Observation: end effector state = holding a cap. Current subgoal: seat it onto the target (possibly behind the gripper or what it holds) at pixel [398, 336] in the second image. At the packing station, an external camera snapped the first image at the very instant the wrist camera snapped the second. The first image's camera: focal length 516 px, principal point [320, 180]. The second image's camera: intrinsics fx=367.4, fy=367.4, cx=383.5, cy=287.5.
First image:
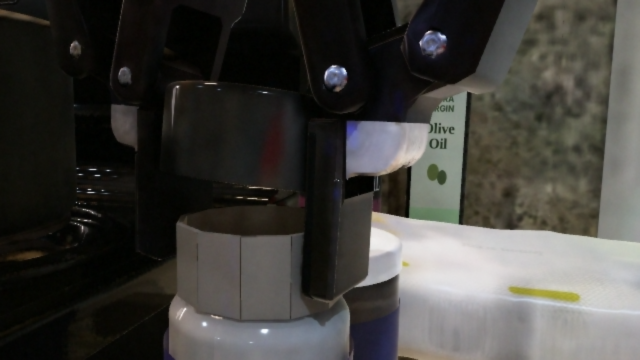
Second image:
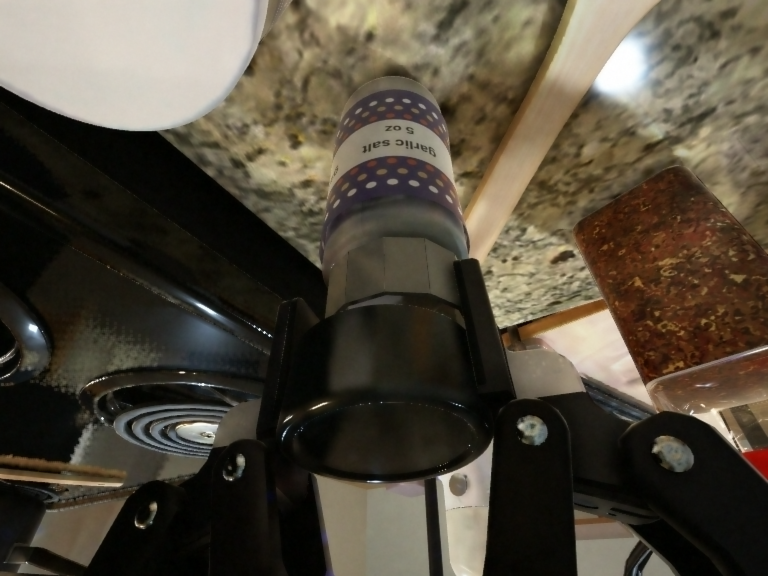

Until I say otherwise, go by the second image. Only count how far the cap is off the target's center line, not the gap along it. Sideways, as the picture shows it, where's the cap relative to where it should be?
Too far left
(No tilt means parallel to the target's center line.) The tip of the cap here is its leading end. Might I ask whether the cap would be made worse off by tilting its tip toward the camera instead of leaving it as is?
No
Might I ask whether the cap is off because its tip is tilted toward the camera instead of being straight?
No
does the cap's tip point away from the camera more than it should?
yes
